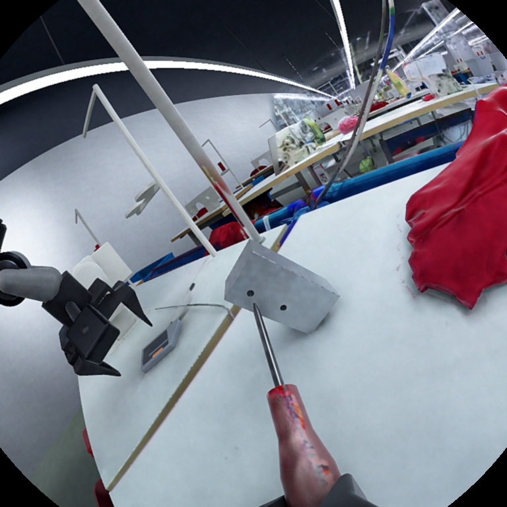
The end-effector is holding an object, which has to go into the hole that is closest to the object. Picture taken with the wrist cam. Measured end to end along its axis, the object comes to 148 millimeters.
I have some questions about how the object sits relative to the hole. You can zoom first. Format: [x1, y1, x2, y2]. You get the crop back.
[200, 250, 300, 350]
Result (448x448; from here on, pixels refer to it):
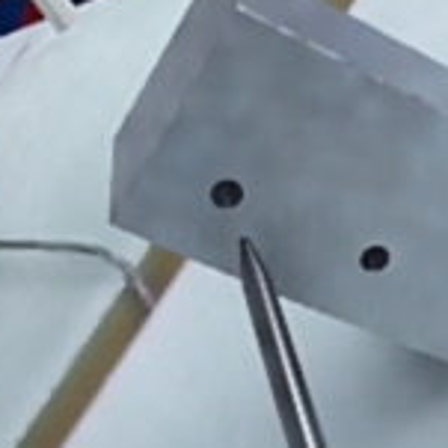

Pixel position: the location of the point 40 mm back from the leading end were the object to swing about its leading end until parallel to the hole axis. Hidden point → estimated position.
(272, 404)

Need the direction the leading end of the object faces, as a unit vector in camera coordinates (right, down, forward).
[-0.17, -0.38, 0.91]

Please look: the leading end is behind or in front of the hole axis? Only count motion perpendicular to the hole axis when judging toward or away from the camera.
behind

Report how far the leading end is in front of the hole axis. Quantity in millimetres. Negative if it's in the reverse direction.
-8.0

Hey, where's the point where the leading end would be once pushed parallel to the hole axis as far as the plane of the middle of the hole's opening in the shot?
(243, 233)

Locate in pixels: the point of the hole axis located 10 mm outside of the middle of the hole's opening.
(231, 226)

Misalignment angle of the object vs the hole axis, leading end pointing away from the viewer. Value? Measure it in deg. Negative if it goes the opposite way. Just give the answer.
-3

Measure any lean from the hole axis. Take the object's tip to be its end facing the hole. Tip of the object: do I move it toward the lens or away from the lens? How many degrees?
Away from the lens, 3°

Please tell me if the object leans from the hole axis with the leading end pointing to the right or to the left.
left

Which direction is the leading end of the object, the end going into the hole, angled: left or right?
left

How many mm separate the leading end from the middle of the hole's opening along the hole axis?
2.2 mm

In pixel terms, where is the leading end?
(244, 241)

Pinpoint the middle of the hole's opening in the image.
(226, 194)
